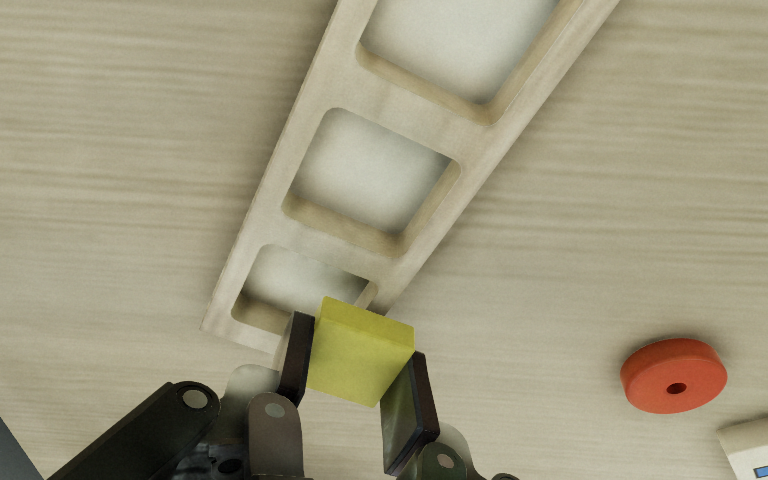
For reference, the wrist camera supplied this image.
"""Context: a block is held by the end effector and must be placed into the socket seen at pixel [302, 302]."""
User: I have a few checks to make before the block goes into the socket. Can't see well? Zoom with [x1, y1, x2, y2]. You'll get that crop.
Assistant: [170, 60, 590, 480]
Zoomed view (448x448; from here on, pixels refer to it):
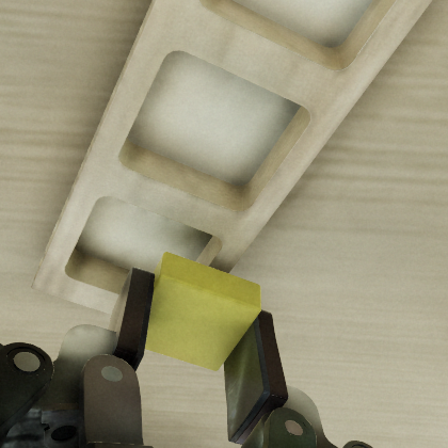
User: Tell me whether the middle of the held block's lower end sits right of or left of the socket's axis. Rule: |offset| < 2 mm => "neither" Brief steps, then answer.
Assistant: Leading end at (193, 300), socket at (141, 258)
Gap along the axis ≈ 7.5 mm
Pushed straight in, it lands at (195, 282)
Its miss has a component of 57.1 px right
Scale that way ≈ 3.18 px/mm
Offset = 57.1 / 3.18 = 18.0 mm
So: Right
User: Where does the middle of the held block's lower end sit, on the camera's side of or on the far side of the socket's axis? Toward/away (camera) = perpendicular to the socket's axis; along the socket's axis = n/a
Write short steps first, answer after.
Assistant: Leading end at (193, 300), socket at (141, 258)
Gap along the axis ≈ 7.5 mm
Pushed straight in, it lands at (195, 282)
Its miss has a component of 16.2 px away from the camera
Scale that way ≈ 2.14 px/mm
Offset = 16.2 / 2.14 = 7.6 mm
So: Far side
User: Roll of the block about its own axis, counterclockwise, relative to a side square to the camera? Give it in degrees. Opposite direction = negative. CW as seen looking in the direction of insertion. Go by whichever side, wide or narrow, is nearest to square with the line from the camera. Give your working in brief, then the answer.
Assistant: Across its leading end, its midline runs from (146, 284) to (239, 316)
Square to the camera, that would run from (143, 295) to (244, 305)
So it's rolled about 18° clockwise
So: -18
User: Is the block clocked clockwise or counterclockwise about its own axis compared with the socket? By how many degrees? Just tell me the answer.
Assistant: 2 degrees counterclockwise
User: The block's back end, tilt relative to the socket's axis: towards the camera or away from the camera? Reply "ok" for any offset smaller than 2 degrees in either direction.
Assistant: Towards
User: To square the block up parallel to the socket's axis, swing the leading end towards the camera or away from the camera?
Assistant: Towards
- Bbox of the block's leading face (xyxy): [129, 248, 262, 345]
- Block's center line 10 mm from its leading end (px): (191, 325)
